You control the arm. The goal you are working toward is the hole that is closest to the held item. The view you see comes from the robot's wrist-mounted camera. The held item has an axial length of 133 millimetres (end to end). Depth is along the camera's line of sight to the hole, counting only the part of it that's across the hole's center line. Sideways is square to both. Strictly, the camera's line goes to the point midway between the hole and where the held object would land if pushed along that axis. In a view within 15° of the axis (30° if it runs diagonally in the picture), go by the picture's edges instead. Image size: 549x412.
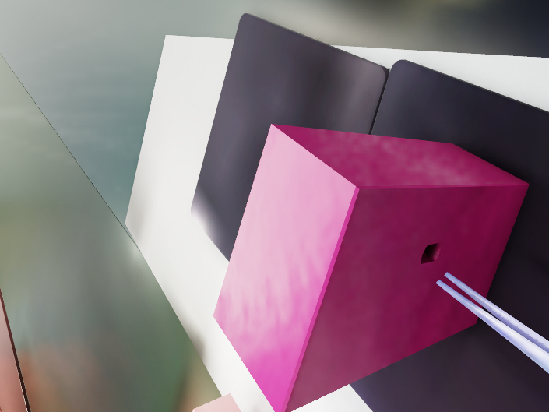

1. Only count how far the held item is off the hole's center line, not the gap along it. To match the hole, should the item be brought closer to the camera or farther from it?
Farther
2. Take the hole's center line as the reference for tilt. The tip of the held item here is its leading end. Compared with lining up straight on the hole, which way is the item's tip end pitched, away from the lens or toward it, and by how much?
Toward the lens, 10°
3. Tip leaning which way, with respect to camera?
Toward the camera.
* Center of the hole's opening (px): [431, 253]
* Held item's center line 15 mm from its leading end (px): [486, 311]
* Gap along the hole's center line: 9.7 mm
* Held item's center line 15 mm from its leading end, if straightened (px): [483, 311]
